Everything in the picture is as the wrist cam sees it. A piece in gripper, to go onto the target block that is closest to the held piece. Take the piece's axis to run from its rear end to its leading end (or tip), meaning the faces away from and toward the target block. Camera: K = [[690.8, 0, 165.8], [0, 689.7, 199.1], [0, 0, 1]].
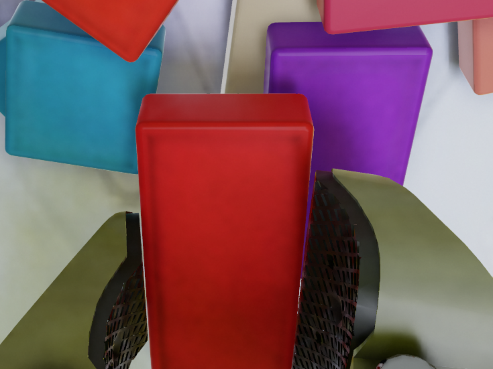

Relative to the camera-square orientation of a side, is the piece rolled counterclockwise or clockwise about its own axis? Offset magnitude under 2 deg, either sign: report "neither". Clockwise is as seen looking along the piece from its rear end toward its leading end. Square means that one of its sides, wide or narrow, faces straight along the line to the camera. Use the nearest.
neither
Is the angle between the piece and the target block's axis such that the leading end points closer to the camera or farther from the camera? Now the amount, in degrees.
Farther, 6 deg
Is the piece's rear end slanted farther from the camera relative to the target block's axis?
No
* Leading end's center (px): [222, 228]
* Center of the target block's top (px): [334, 180]
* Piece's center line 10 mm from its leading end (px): [222, 259]
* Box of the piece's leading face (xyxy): [141, 91, 307, 339]
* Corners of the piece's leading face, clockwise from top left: [141, 91], [307, 91], [287, 339], [156, 335]
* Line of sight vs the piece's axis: 35 deg
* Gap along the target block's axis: 11.4 mm
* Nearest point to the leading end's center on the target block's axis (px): [342, 215]
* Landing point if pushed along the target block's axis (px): [221, 193]
